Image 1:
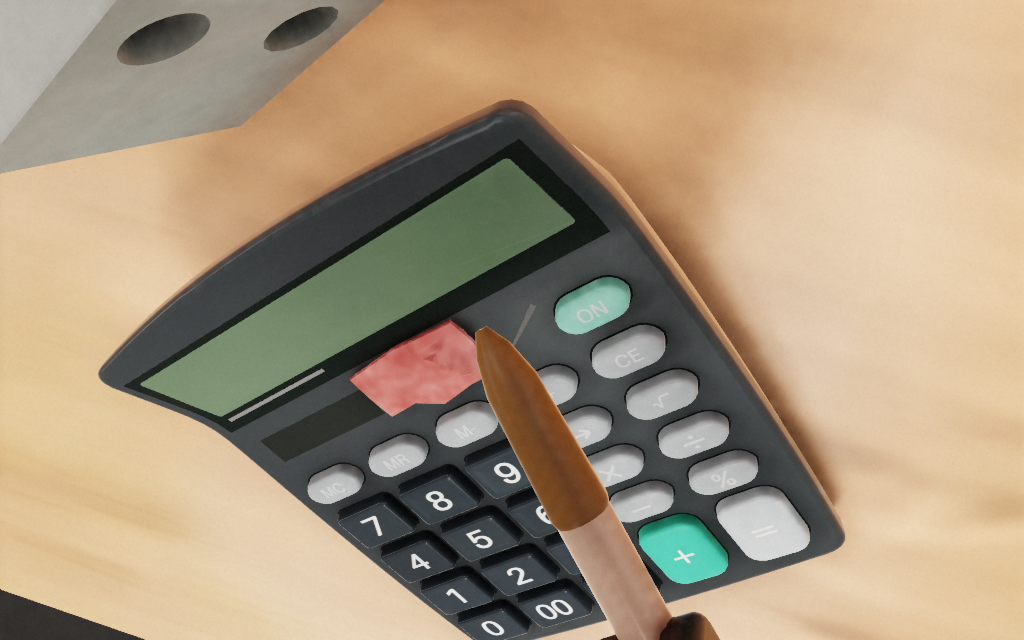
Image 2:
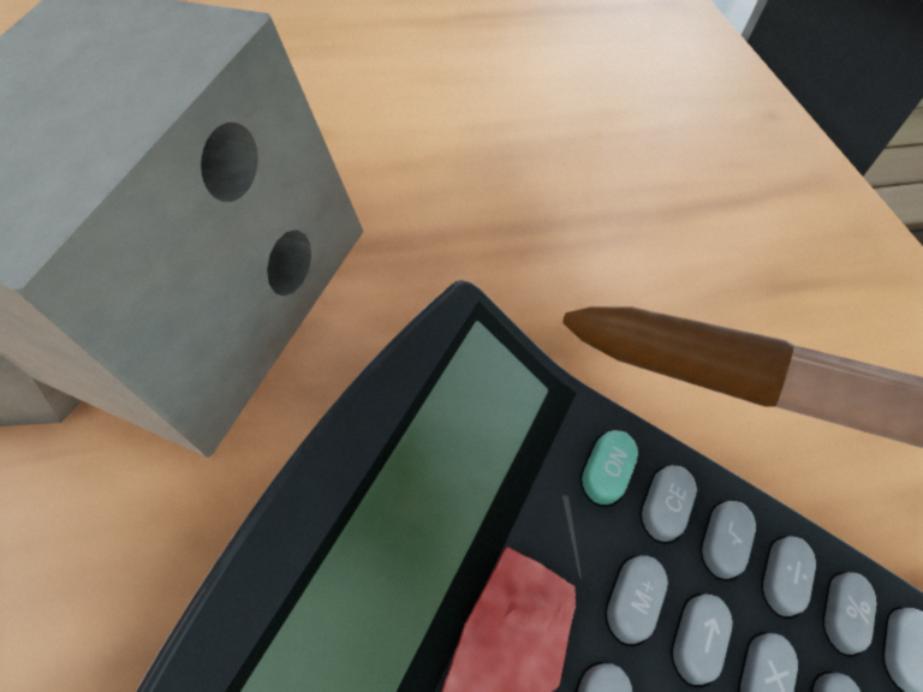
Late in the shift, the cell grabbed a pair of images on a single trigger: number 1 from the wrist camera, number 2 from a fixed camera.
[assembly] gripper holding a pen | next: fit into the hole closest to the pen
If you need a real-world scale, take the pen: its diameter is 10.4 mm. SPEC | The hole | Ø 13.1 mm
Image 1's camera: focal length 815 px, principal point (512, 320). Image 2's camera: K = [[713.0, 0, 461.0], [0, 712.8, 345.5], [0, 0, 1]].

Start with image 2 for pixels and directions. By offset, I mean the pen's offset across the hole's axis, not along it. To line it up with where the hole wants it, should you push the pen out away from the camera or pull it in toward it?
Pull in

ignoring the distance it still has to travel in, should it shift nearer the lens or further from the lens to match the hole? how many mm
nearer the lens, 1.2 mm

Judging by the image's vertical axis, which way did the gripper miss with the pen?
Up
